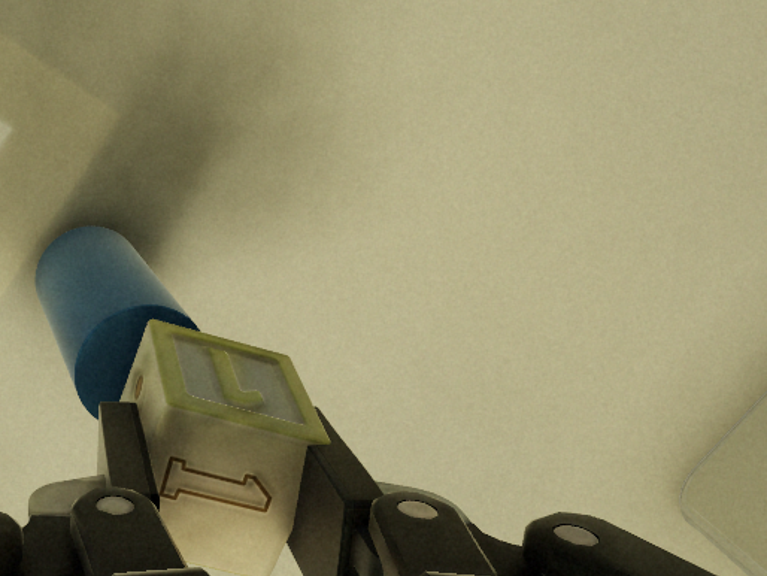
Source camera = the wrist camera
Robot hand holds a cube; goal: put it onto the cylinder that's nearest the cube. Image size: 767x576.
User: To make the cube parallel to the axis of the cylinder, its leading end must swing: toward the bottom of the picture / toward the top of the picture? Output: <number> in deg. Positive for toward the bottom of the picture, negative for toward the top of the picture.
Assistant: 4
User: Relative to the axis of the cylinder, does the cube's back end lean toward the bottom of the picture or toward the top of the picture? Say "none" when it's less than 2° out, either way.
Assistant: Down
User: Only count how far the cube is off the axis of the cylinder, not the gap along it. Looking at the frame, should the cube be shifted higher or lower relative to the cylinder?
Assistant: Higher
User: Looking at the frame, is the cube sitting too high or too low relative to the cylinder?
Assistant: Too low
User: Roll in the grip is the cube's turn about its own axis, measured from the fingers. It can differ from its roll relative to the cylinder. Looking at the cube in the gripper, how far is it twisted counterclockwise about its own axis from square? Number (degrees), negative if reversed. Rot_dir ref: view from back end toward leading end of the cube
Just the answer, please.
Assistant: -14
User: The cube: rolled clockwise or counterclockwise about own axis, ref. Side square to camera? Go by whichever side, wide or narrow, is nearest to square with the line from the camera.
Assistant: Clockwise
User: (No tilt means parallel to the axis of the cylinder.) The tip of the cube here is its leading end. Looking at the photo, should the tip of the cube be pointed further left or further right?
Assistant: It should be pointed further left.
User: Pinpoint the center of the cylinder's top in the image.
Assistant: [143, 370]
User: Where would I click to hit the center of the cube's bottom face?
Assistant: [194, 401]
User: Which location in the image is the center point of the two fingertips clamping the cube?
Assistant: [202, 455]
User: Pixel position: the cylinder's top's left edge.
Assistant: [74, 375]
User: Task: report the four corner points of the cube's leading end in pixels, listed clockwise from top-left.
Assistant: [148, 316], [292, 352], [237, 478], [101, 448]
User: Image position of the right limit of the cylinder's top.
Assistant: [210, 366]
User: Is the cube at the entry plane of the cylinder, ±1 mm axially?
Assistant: No
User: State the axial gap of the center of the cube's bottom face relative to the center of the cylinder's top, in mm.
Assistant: 10.3
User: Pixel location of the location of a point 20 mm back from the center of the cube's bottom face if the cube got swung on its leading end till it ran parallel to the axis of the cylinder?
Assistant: [228, 452]
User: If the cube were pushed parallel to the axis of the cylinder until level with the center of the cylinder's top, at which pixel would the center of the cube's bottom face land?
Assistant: [179, 378]
